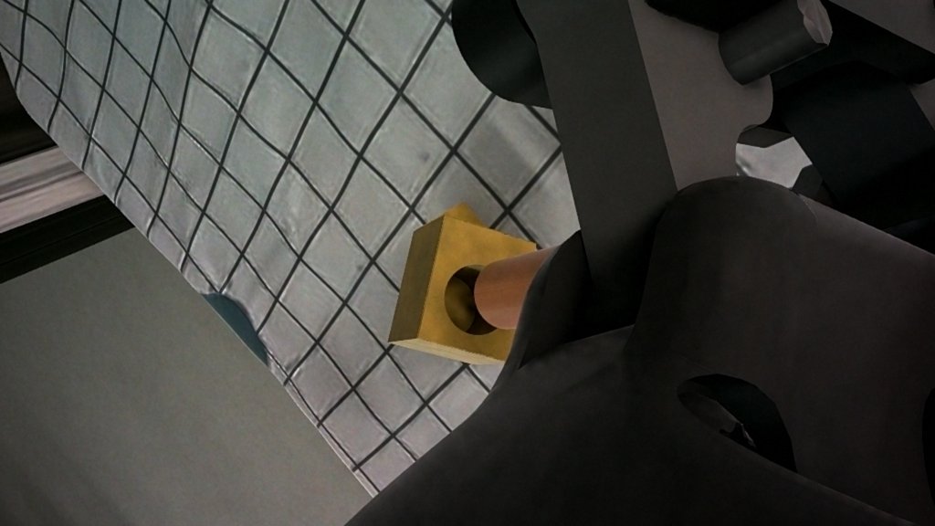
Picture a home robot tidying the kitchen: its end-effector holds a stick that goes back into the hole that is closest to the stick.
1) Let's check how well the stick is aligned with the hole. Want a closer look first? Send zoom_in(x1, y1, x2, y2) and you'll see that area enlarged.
zoom_in(390, 220, 550, 380)
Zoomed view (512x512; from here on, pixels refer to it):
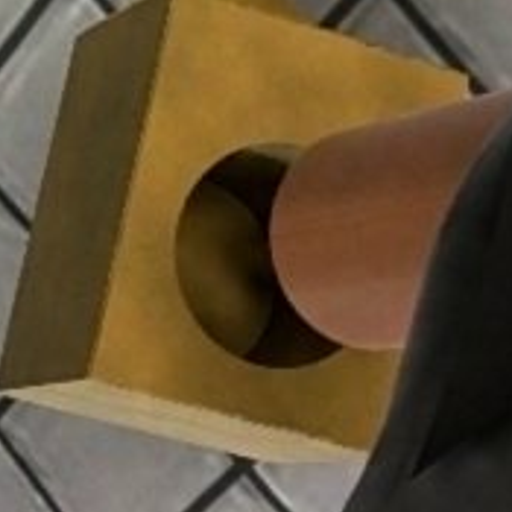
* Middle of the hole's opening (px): (280, 254)
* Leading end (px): (369, 238)
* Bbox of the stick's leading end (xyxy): [268, 127, 466, 349]
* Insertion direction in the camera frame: [-0.37, 0.13, 0.92]
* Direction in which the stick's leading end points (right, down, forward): [-0.41, 0.11, 0.90]
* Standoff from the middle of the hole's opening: 23.1 mm
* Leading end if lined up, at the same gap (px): (356, 237)
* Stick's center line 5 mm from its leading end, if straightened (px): (387, 234)

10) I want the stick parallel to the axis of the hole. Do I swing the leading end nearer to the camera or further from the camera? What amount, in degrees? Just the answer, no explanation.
Further, 2°

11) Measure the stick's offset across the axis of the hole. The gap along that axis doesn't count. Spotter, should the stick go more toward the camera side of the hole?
Yes

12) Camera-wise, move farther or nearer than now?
Nearer

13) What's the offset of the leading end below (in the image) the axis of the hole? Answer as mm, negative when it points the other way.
0.4
